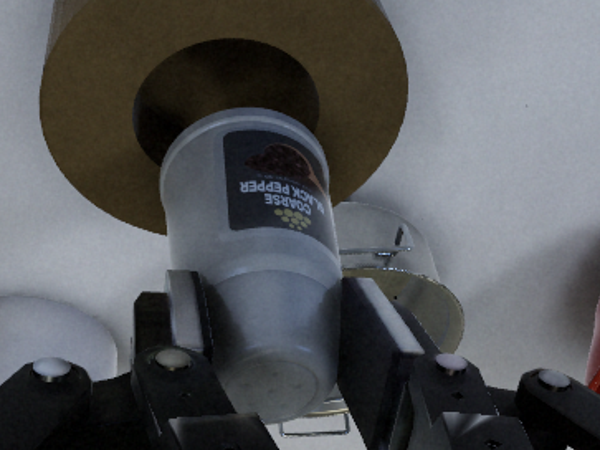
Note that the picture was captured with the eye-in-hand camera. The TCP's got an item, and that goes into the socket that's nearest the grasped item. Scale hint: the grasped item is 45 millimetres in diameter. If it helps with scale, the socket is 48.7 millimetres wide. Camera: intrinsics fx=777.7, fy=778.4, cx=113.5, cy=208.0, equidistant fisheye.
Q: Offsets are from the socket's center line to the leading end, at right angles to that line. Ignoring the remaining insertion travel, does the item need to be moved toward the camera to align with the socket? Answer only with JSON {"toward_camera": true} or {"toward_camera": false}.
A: {"toward_camera": true}
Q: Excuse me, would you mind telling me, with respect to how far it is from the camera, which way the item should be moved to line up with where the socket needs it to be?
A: Nearer the camera
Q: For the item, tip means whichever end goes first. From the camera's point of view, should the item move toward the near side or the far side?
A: Toward the near side.
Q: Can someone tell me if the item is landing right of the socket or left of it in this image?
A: It's landing right of it.
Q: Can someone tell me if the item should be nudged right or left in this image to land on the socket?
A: It should be nudged left.
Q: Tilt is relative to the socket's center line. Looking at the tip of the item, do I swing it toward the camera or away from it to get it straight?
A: Toward
